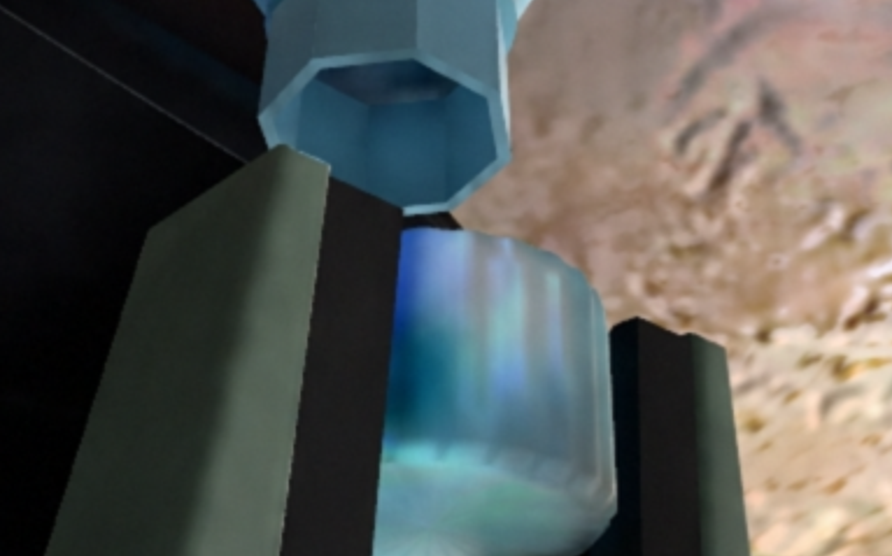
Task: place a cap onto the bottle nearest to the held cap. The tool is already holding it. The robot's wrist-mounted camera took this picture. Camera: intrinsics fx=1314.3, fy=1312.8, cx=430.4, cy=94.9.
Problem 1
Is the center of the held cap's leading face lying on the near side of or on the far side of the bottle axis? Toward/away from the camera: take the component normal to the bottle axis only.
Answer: Far side

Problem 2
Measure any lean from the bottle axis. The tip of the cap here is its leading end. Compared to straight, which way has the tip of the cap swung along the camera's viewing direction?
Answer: Toward the camera

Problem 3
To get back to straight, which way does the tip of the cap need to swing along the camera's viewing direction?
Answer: Away from the camera

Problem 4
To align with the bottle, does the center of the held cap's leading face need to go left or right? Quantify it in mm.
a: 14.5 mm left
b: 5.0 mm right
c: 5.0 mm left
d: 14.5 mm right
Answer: c

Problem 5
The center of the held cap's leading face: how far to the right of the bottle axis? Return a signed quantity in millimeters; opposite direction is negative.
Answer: +5.0

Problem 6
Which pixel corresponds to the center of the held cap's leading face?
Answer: (433, 316)

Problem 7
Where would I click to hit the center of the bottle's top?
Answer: (386, 139)

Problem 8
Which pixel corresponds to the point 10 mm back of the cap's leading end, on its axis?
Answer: (431, 418)

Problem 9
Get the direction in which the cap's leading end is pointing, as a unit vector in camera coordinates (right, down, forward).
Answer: [0.02, -0.79, 0.61]

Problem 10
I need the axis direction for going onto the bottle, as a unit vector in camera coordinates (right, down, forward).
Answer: [0.01, -0.71, 0.70]

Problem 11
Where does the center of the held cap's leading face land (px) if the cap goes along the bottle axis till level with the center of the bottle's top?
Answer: (434, 149)
